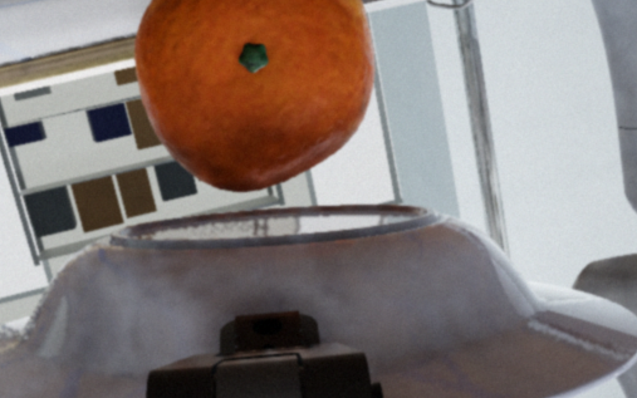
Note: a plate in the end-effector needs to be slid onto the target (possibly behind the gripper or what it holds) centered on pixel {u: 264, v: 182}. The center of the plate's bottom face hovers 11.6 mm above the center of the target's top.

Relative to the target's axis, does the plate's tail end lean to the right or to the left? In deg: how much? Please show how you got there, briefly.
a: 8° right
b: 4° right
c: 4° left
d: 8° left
Leading end at [273, 219]
20 mm back along its center line: [278, 281]
If it were straight, that would be at [286, 278]
The difference has a component of 8.9 px to the left
At about 3.08 px/mm, that's 8.9 / 3.08 = 2.9 mm
Its tail end leans asin(2.9 / 20) = 8° that way, so its leading end points to the right
Answer: d
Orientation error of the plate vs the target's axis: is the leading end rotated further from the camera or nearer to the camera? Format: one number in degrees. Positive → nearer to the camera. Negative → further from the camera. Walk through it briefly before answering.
Leading end at [273, 219]
20 mm back along its center line: [278, 281]
If it were straight, that would be at [286, 278]
The difference has a component of 1.5 px nearer to the camera
At about 0.77 px/mm, that's 1.5 / 0.77 = 1.9 mm
Its tail end leans asin(1.9 / 20) = 5° that way, so its leading end points further from the camera
Answer: -5
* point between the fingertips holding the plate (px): [272, 373]
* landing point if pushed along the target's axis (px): [266, 184]
